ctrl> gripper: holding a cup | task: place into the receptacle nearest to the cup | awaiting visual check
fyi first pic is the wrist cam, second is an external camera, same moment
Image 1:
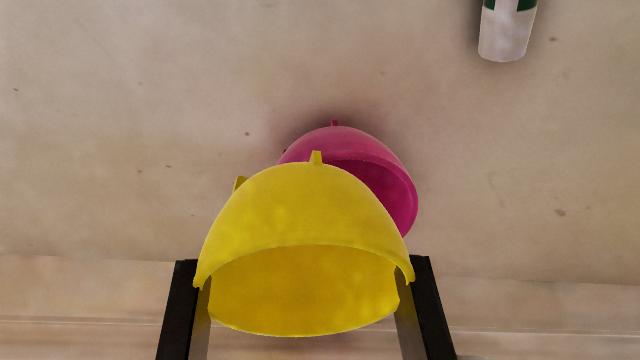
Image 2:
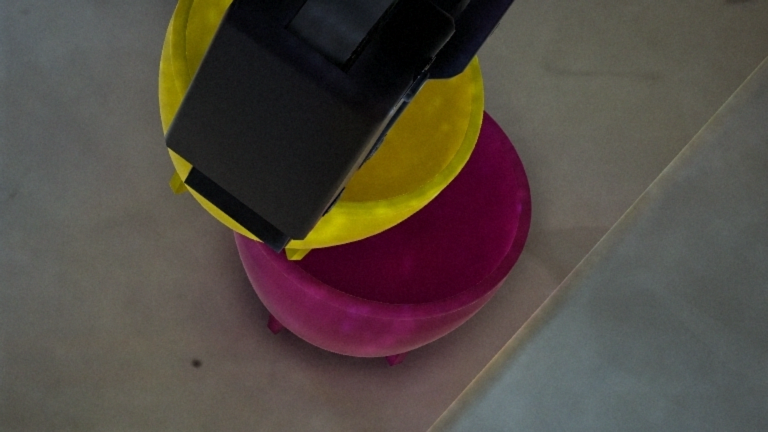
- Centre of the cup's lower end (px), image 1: (301, 197)
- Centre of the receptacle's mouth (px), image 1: (340, 217)
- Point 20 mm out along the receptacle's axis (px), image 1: (347, 259)
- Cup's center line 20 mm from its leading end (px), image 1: (303, 251)
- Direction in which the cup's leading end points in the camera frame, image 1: [-0.06, -0.76, 0.65]
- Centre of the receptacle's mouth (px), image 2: (385, 183)
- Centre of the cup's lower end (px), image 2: (270, 155)
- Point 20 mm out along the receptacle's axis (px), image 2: (409, 124)
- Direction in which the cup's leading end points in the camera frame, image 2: [-0.36, 0.45, 0.82]
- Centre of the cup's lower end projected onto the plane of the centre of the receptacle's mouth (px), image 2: (260, 184)
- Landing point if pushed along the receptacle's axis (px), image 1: (300, 178)

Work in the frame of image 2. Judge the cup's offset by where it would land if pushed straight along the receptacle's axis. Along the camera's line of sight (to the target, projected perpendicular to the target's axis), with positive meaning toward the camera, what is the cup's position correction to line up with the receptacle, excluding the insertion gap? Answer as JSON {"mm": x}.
{"mm": -10.3}

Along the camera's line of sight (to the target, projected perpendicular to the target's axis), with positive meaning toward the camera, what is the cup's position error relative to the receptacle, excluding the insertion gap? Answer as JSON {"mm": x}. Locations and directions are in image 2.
{"mm": 10.3}

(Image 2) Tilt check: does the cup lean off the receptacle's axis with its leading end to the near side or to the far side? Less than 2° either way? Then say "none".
Far side

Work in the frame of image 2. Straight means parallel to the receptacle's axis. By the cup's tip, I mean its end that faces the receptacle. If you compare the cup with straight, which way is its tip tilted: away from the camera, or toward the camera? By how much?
Away from the camera, 3 degrees

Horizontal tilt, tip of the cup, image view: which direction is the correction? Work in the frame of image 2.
Right

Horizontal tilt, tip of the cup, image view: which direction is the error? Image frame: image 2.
Left

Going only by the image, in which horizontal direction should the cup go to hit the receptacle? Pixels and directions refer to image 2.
Rightward

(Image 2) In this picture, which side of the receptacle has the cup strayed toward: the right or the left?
It has strayed toward the left.

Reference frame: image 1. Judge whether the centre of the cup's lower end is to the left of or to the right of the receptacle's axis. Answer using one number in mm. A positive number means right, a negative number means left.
-12.8

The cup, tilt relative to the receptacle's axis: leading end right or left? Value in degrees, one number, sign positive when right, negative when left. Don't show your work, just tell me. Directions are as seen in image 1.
1
